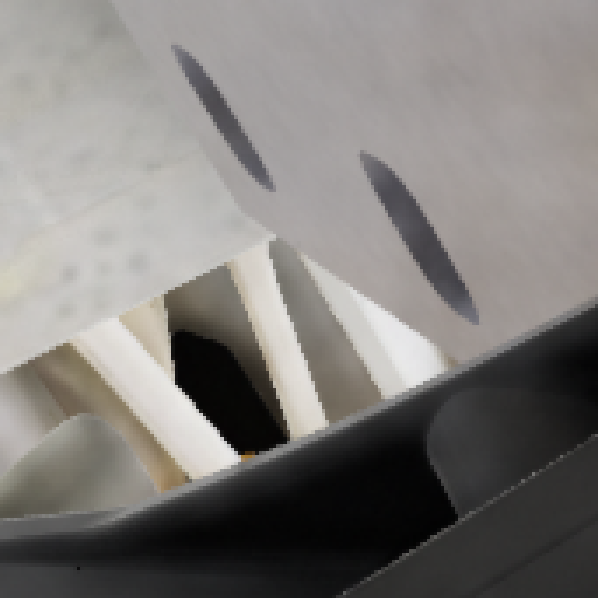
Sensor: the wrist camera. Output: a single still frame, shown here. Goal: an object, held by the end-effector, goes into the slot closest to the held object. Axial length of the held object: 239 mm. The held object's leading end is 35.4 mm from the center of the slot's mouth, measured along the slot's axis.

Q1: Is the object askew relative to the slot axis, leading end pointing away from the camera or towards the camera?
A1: away
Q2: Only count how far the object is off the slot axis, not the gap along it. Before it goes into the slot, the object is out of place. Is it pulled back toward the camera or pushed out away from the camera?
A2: Pulled back
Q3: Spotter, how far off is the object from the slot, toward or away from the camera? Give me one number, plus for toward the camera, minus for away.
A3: +7 mm
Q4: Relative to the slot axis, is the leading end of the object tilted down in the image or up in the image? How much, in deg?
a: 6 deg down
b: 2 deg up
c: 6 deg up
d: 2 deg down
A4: b
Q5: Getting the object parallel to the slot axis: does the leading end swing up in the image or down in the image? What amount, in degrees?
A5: down, 2 deg
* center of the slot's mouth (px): (420, 239)
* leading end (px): (141, 471)
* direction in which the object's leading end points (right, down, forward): [0.75, -0.61, 0.27]
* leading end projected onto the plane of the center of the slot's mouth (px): (436, 230)
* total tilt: 8 deg
